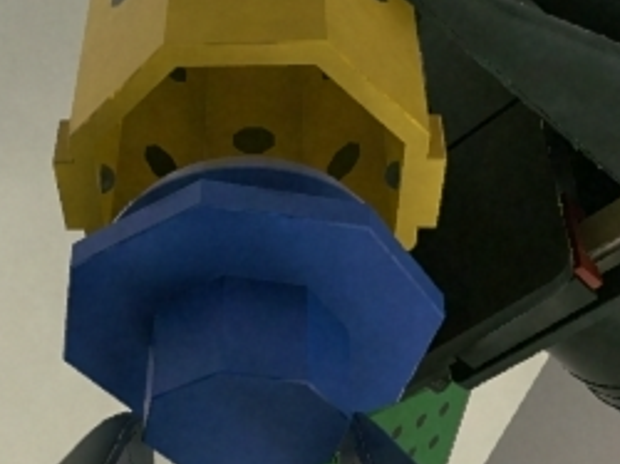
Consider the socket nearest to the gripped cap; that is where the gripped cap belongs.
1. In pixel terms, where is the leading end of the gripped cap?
(249, 251)
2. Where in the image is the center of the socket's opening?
(248, 197)
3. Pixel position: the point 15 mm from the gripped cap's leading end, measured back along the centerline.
(247, 340)
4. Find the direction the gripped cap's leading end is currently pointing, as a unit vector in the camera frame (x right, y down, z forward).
[0.02, -0.86, 0.52]
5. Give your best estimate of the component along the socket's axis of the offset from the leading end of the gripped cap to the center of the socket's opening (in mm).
5.0
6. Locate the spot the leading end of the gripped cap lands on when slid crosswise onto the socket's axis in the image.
(248, 222)
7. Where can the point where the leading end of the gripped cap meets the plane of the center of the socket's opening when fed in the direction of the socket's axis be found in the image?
(249, 225)
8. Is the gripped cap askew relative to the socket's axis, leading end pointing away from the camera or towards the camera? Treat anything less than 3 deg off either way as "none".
Towards
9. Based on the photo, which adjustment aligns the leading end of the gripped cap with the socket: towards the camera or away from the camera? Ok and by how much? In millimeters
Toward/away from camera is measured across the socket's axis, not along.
5.0 mm towards
